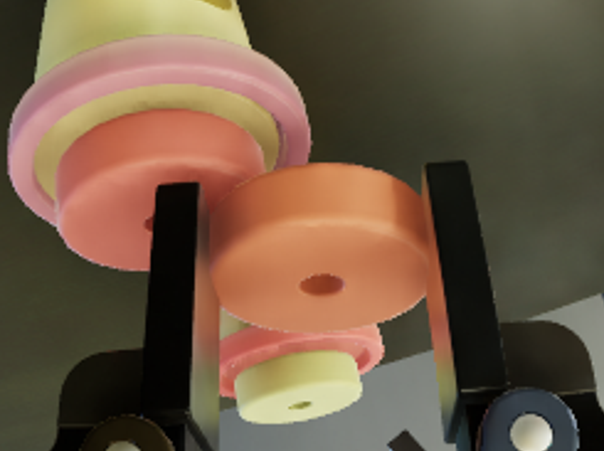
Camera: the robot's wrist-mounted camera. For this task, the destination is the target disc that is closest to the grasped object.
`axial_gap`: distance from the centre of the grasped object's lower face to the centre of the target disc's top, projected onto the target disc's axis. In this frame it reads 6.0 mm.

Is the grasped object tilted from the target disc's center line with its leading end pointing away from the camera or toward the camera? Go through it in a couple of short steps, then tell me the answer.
If it were straight, the grasped object would be seen about 62° from end-on
It's seen about 57° from end-on
Its rear end leans 62 - 57 = 5° toward the camera, so its leading end points away from the camera
Answer: away
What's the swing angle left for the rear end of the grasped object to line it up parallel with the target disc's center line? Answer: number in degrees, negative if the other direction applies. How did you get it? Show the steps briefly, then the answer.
Leading end at (318, 228)
10 mm back along its center line: (321, 281)
If it were straight, that would be at (330, 282)
The difference has a component of 9.3 px left
At about 6.26 px/mm, that's 9.3 / 6.26 = 1.5 mm
Its rear end leans asin(1.5 / 10) = 9° that way, so its leading end points right
Answer: -9
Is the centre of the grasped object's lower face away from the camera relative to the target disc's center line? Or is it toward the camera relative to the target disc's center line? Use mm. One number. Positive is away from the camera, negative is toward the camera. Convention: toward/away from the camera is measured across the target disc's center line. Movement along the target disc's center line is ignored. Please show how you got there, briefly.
Leading end at (318, 228), target disc at (165, 224)
Gap along the axis ≈ 6.0 mm
Pushed straight on, it lands at (311, 197)
Its miss has a component of 2.2 px toward the camera
Scale that way ≈ 2.98 px/mm
Offset = 2.2 / 2.98 = 0.7 mm
Answer: -0.7
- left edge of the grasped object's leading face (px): (207, 232)
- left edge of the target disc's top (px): (60, 241)
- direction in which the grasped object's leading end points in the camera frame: [-0.01, -0.82, 0.58]
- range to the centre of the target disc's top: 13.3 cm
